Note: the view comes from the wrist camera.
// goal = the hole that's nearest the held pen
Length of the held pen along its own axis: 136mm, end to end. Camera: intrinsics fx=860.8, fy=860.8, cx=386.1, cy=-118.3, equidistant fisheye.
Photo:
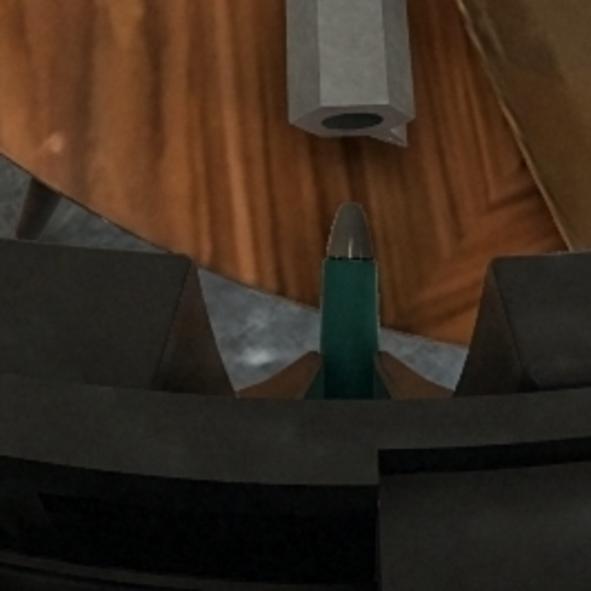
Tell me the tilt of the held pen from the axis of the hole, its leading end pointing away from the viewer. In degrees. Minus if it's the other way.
-8.5
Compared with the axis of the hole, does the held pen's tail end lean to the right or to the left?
left
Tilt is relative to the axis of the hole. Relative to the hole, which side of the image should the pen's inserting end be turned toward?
Left
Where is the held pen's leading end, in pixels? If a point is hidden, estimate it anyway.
[350, 203]
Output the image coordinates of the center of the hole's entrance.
[352, 121]
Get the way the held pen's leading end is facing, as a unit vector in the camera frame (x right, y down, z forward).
[0.00, -0.91, 0.41]
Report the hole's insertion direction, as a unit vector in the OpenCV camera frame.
[-0.07, -0.84, 0.53]
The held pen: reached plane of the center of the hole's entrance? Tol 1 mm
no
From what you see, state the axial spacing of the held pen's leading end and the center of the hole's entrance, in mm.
15.4
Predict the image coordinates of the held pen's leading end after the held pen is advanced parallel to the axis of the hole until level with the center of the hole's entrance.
[346, 124]
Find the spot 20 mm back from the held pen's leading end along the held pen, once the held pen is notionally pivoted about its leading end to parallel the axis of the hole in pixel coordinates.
[356, 309]
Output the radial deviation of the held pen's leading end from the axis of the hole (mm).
2.2
